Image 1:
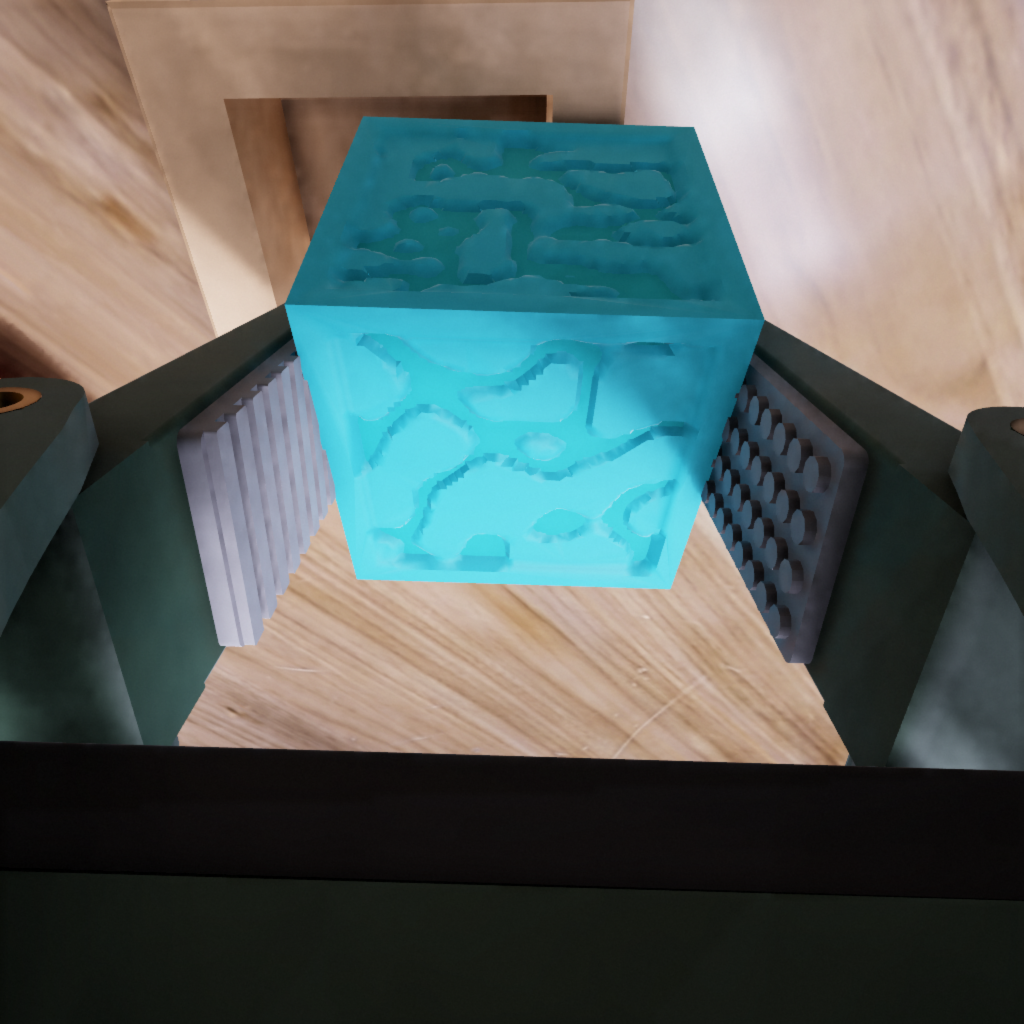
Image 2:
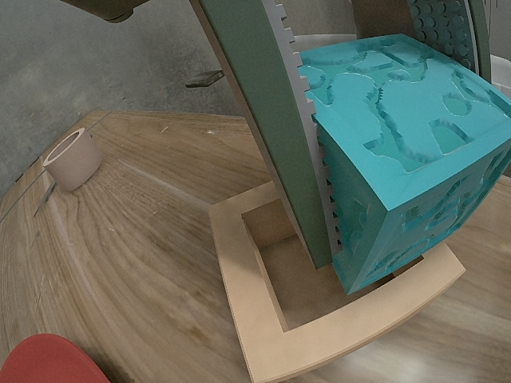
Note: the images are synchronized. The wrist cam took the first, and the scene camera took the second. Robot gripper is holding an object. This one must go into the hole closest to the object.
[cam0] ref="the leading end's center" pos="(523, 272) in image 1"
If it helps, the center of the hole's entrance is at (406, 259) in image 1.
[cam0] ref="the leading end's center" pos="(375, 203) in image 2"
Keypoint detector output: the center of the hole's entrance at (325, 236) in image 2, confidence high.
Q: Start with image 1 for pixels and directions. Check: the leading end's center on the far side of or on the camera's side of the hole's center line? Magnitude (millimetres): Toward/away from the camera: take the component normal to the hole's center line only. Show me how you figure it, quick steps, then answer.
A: Image 1: leading end at (523, 272), hole at (406, 259)
Image 2: leading end at (375, 203), hole at (325, 236)
Let g be the gap along the axis, d the offset away from image 1's camera, and s the offset to the right in image 1
s ≈ 21.1 mm
In image 1 it looks -5.1 mm out along the axis: 0.4 g + 0.9 d - 0.18 s = -5.1
In image 2 it looks 10.4 mm out along the axis: 0.54 g - 0.82 d + 0.19 s = 10.4
Solving: g = 5.8 mm, d = -4.0 mm
So: camera's side, 4.0 mm
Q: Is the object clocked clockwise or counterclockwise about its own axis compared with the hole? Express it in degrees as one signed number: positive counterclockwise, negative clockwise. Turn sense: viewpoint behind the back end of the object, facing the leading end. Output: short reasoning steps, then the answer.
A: Across its leading end, its midline runs from (383, 268) to (662, 277)
Matched to the hole, that would run from (383, 272) to (663, 272)
So it's rolled about 2° clockwise
So: -2
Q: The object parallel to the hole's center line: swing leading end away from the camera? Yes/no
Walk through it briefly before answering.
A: Leading end at (523, 272)
50 mm back along its center line: (518, 476)
If it were straight, that would be at (524, 438)
The difference has a component of 40.9 px away from the camera
At about 6.26 px/mm, that's 40.9 / 6.26 = 6.5 mm
Its back end leans asin(6.5 / 50) = 7° that way, so its leading end points towards the camera
So: yes
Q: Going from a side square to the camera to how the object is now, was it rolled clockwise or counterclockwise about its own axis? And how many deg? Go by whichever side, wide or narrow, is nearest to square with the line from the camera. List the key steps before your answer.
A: Across its leading end, its midline runs from (383, 268) to (662, 277)
Square to the camera, that would run from (383, 269) to (663, 275)
So it's rolled about 1° clockwise
So: clockwise, 1 deg
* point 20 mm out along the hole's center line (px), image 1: (391, 308)
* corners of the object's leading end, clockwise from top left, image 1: (363, 116), (694, 127), (640, 386), (397, 379)
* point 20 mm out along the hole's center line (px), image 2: (323, 200)
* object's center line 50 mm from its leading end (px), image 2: (403, 77)
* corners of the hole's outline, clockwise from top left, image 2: (240, 214), (348, 168), (424, 258), (283, 332)
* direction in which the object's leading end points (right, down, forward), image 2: [0.24, 0.58, 0.78]
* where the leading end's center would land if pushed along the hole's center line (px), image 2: (374, 212)
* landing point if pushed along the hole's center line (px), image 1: (523, 259)
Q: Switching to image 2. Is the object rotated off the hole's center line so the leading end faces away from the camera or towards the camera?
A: away
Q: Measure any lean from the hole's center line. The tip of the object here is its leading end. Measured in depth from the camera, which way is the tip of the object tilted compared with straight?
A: Away from the camera
